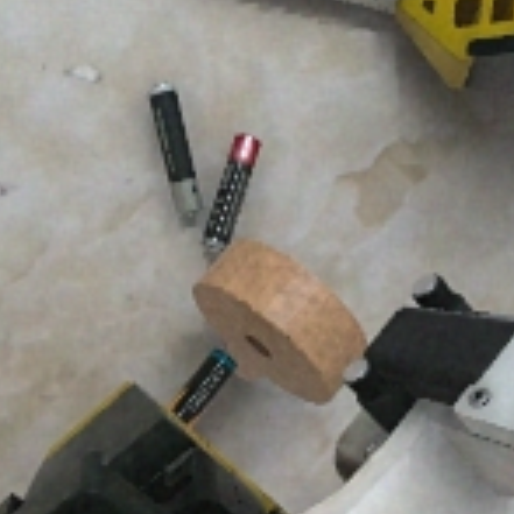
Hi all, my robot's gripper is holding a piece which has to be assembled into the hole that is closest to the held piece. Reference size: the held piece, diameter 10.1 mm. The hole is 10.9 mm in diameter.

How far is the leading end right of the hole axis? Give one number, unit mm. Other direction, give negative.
-6
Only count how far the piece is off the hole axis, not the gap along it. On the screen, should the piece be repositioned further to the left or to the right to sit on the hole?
It should be repositioned further to the right.
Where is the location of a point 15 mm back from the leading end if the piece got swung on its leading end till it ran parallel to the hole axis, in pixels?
x=196, y=390
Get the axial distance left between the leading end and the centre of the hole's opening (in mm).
7
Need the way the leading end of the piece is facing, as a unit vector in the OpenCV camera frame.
[0.61, -0.79, 0.13]
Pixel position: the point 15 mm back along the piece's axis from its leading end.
x=198, y=392
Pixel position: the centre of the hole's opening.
x=258, y=346
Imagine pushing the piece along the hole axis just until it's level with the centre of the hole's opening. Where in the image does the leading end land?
x=240, y=339
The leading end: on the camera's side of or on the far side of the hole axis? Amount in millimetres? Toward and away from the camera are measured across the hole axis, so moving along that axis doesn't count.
Can't tell exactly from this view: probably between 2 mm to the far side and 20 mm to the far side. A closer look or another angle would help.
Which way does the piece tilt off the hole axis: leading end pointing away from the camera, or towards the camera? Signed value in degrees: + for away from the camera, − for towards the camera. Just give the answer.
1
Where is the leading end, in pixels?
x=226, y=356
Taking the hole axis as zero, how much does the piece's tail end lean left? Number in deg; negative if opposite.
-3
